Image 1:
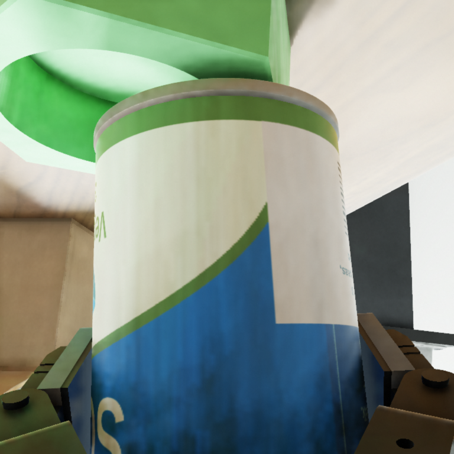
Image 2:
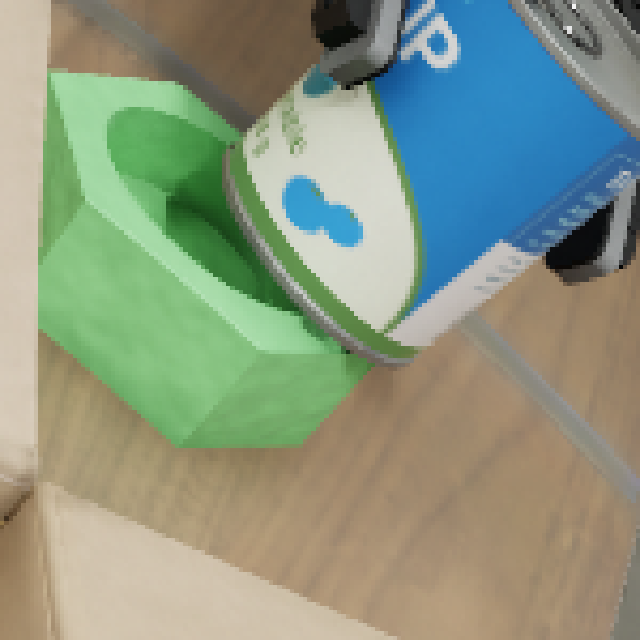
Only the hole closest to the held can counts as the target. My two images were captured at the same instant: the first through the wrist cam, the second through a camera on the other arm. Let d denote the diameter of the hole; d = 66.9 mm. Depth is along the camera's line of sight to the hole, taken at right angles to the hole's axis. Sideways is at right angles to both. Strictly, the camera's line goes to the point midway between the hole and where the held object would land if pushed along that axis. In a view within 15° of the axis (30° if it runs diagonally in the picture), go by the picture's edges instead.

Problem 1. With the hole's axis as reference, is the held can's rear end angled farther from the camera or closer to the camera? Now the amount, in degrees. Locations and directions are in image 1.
Farther, 1 deg
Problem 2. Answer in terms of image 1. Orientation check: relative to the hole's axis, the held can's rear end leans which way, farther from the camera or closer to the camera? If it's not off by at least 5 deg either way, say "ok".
ok
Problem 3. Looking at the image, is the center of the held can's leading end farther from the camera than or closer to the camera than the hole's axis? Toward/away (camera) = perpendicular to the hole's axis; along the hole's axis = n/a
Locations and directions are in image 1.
Closer
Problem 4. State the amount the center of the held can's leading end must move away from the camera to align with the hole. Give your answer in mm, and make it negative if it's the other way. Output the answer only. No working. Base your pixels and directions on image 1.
5.0
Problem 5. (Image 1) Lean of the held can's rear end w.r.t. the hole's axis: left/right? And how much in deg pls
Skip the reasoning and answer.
Right, 7 deg
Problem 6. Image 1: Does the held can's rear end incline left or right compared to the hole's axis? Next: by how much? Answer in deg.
Right, 7 deg
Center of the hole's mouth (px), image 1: [120, 121]
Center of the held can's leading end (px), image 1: [216, 141]
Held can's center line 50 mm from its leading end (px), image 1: [225, 324]
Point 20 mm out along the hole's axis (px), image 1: [110, 188]
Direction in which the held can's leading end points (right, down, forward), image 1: [-0.05, -0.96, 0.27]
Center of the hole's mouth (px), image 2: [221, 207]
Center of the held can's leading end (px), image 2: [321, 254]
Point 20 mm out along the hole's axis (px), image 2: [260, 154]
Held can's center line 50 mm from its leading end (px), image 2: [446, 142]
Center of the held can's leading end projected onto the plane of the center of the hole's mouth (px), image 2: [311, 265]
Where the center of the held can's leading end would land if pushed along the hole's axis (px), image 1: [218, 126]
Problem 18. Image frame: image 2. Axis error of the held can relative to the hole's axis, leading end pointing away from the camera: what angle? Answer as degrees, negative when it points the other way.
-1
